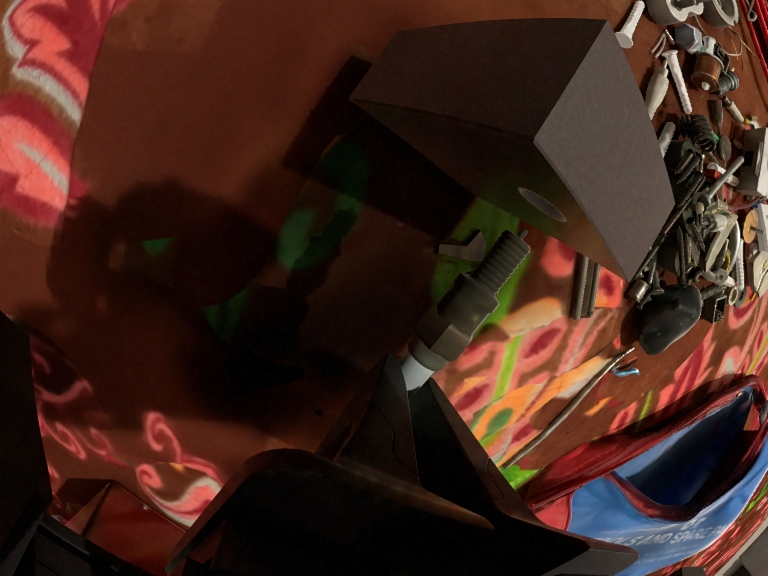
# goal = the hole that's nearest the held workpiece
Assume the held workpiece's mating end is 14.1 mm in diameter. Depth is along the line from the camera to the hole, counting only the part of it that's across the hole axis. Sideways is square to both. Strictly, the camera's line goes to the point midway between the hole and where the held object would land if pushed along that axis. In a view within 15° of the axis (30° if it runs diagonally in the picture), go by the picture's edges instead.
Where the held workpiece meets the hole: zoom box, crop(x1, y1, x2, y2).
crop(370, 140, 670, 440)
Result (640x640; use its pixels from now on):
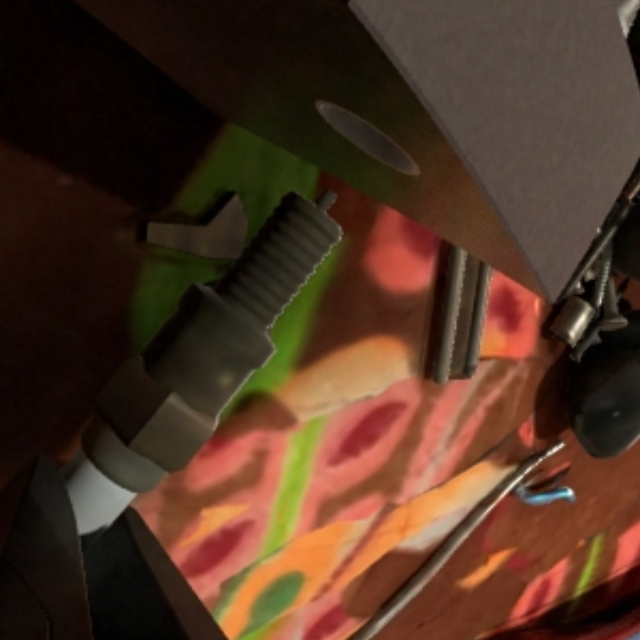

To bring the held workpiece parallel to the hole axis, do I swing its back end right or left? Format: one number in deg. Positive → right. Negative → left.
3

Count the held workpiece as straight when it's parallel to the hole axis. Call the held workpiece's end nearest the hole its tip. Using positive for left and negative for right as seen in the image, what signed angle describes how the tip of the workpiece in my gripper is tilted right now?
-3°

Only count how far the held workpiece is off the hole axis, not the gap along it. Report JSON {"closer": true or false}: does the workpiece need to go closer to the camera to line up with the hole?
{"closer": false}

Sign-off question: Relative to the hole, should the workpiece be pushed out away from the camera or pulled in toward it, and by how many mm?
Out away from the camera, 4 mm
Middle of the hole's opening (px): [367, 138]
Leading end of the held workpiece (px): [331, 191]
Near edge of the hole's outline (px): [374, 128]
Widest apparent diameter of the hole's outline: 115 px
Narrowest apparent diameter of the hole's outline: 23 px
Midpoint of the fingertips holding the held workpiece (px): [54, 501]
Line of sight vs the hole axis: 78 degrees
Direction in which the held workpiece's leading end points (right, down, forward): [0.58, -0.78, -0.22]
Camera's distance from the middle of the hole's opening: 11.1 cm
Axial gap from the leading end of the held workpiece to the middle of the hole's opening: 9 mm
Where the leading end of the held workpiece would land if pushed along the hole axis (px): [370, 132]
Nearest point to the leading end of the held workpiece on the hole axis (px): [329, 195]
